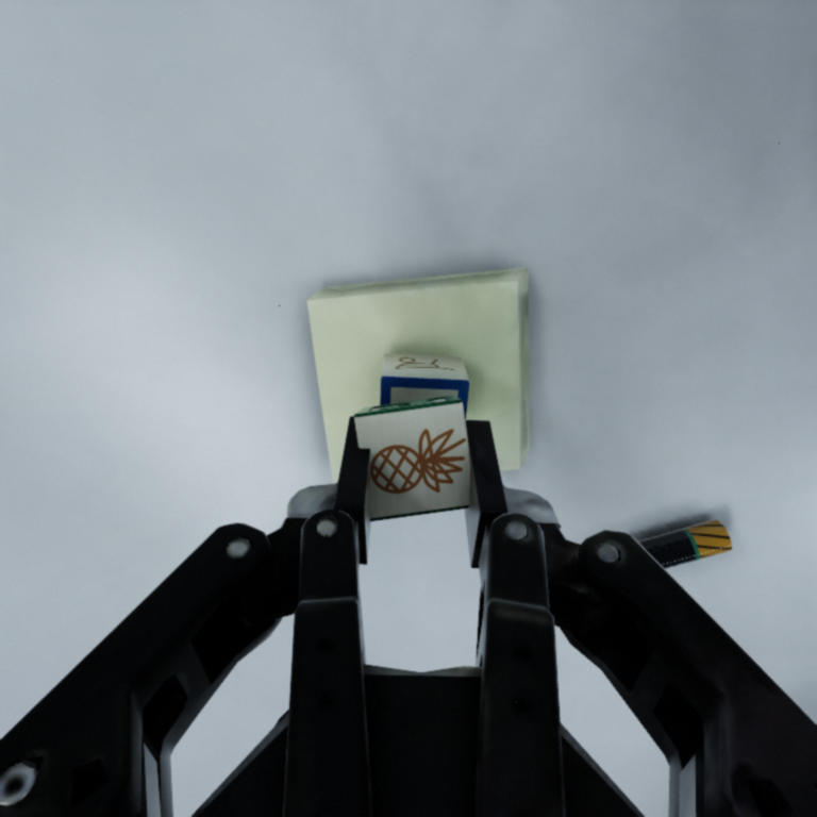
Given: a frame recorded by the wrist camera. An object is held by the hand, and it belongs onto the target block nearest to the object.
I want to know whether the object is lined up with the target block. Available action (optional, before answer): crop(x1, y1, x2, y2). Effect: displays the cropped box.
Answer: crop(310, 320, 540, 550)
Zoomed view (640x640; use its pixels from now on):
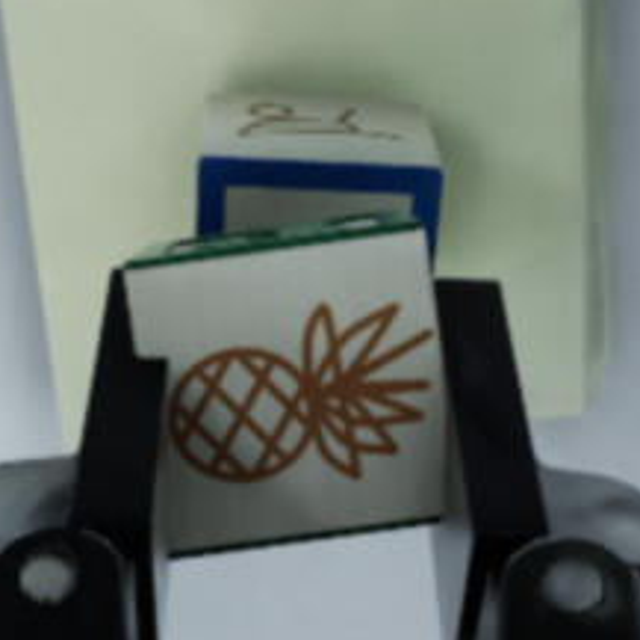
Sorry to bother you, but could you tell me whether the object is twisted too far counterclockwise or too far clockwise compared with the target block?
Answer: Counterclockwise
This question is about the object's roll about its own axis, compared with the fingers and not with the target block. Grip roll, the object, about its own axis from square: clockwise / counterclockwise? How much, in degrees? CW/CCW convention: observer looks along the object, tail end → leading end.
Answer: counterclockwise, 9 deg
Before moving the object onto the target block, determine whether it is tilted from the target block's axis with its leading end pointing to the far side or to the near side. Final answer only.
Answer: far side
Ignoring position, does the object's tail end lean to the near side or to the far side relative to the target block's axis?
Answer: near side
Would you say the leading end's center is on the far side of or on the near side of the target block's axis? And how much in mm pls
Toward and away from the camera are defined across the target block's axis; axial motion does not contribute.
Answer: far side, 5 mm
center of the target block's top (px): x=314, y=277
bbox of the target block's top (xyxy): [191, 156, 444, 390]
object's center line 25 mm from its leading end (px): x=293, y=385
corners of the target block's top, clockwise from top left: x=196, y=156, x=444, y=166, x=424, y=390, x=191, y=381
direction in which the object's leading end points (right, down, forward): [0.00, -0.06, 1.00]
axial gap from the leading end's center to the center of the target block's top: 10 mm
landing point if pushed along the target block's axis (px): x=290, y=315
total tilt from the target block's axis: 18 deg
